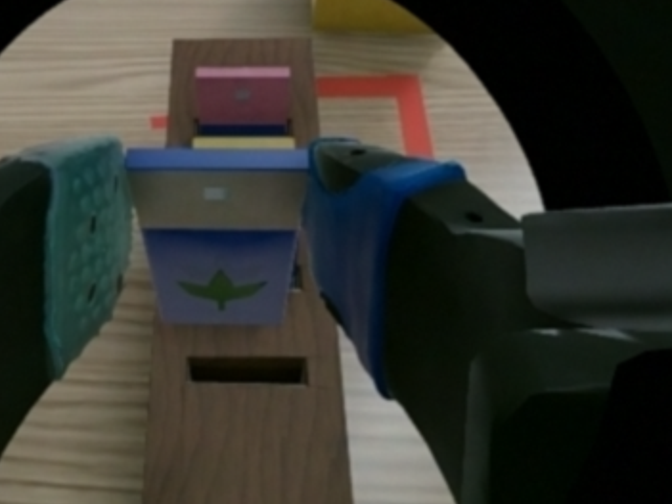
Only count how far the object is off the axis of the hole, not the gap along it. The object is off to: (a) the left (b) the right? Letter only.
a
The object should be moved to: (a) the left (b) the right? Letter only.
b
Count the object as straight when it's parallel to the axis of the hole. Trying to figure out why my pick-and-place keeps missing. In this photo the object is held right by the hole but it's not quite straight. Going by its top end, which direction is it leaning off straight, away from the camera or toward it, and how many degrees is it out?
Toward the camera, 8°
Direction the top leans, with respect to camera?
Toward the camera.
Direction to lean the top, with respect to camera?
Away from the camera.
